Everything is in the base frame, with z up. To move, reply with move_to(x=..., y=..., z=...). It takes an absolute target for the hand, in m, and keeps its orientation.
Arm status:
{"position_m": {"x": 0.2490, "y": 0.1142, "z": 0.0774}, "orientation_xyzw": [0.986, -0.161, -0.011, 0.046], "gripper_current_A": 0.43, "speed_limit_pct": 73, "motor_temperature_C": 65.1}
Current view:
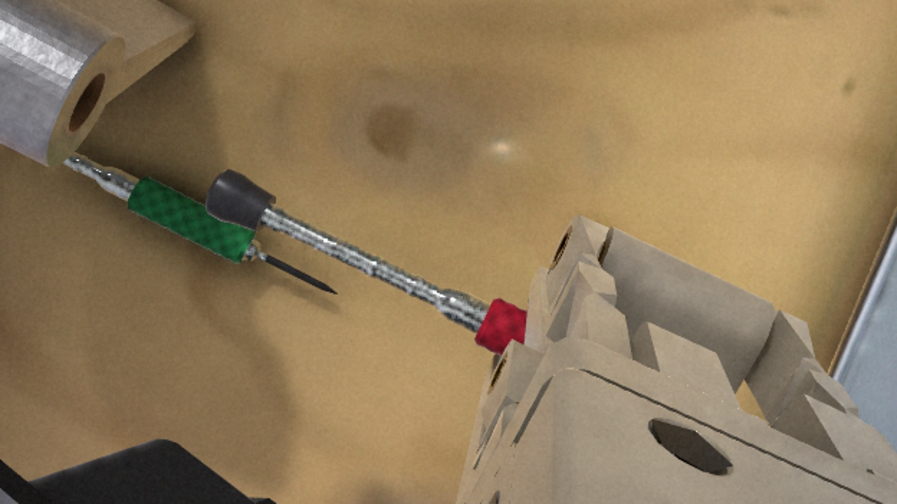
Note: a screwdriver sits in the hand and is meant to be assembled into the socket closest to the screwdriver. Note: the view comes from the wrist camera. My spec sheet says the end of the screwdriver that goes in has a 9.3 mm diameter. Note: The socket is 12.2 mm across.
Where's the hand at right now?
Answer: {"x": 0.2490, "y": 0.1142, "z": 0.0774}
